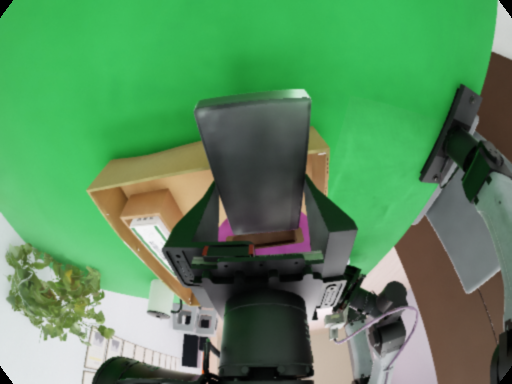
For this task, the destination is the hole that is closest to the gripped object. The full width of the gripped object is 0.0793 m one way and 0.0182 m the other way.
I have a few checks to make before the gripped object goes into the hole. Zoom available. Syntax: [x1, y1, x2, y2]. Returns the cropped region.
[150, 60, 390, 300]
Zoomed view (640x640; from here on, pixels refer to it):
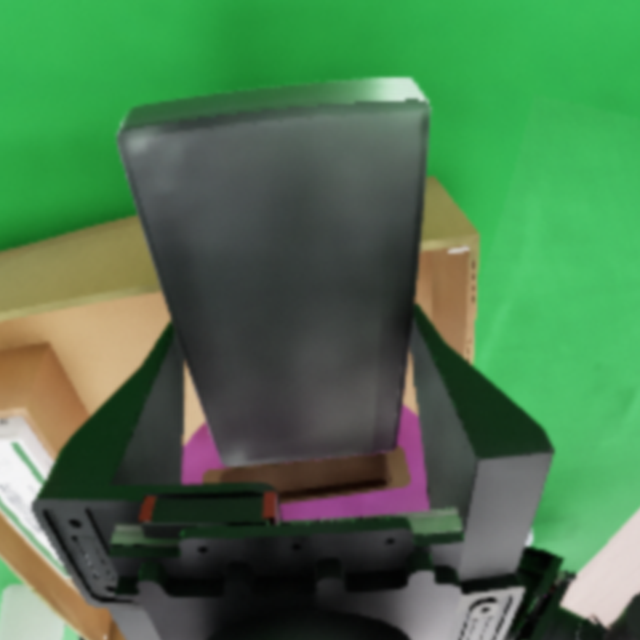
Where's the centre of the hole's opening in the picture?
[303, 479]
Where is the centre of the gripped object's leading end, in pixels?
[308, 445]
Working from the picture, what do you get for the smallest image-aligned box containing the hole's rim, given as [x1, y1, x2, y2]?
[218, 450, 392, 507]
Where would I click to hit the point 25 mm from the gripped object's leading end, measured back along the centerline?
[304, 414]
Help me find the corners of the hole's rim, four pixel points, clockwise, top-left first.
[219, 472], [385, 450], [392, 484], [218, 507]
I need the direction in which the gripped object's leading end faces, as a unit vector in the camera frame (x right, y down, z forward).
[0.09, 0.65, 0.75]
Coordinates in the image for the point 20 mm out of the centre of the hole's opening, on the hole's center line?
[298, 454]
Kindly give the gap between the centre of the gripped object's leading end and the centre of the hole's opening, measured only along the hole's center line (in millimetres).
18.5
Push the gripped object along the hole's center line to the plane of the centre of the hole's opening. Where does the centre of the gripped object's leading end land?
[312, 468]
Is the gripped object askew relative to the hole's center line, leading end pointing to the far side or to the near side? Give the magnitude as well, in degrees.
7° to the far side
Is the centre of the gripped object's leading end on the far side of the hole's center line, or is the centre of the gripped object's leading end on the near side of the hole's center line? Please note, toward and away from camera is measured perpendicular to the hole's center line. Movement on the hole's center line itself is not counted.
Far side
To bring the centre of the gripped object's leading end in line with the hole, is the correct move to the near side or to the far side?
Near side
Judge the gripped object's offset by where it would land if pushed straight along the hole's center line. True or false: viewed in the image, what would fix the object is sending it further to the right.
False
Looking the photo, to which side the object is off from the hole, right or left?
Right
